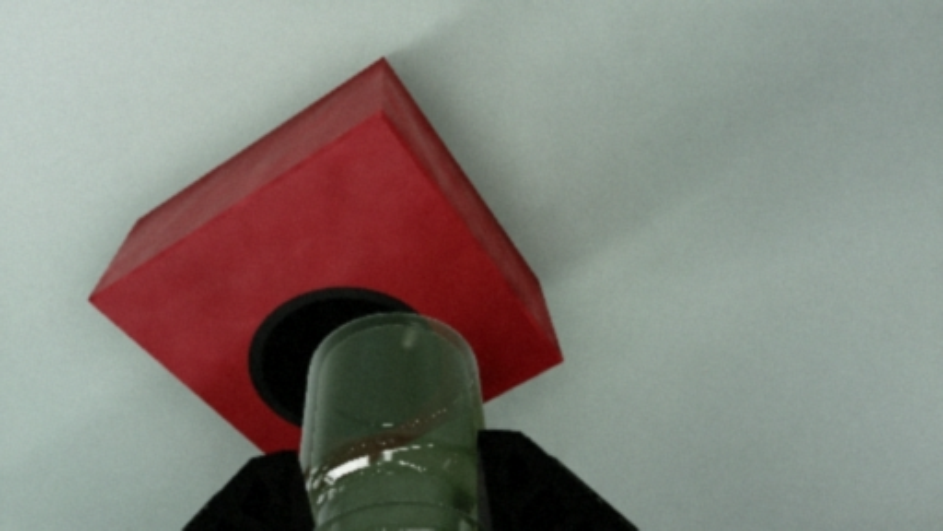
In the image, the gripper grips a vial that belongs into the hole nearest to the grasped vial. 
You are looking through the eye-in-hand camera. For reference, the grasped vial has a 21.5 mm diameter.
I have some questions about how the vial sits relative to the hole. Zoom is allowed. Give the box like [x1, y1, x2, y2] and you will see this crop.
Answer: [190, 31, 690, 531]
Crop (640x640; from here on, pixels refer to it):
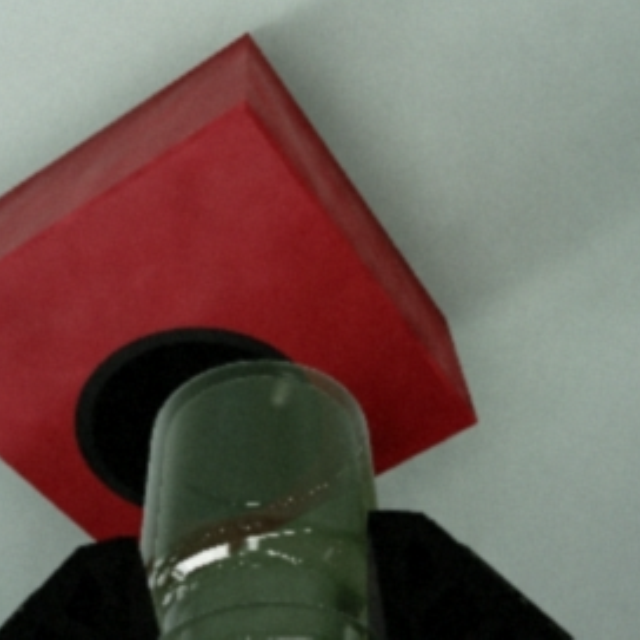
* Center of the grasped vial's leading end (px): [261, 436]
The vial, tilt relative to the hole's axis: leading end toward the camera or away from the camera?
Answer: Toward
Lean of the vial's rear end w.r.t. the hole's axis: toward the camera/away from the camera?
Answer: Away
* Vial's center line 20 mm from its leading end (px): [264, 610]
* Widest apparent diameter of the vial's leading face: 214 px
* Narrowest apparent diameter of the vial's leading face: 148 px
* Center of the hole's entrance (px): [200, 429]
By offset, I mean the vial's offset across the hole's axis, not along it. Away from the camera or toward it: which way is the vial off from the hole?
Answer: toward
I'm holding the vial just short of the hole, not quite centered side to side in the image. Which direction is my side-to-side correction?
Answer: Leftward.
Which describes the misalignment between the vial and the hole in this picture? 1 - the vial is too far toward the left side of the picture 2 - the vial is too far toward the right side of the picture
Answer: 2
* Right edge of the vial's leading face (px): [366, 436]
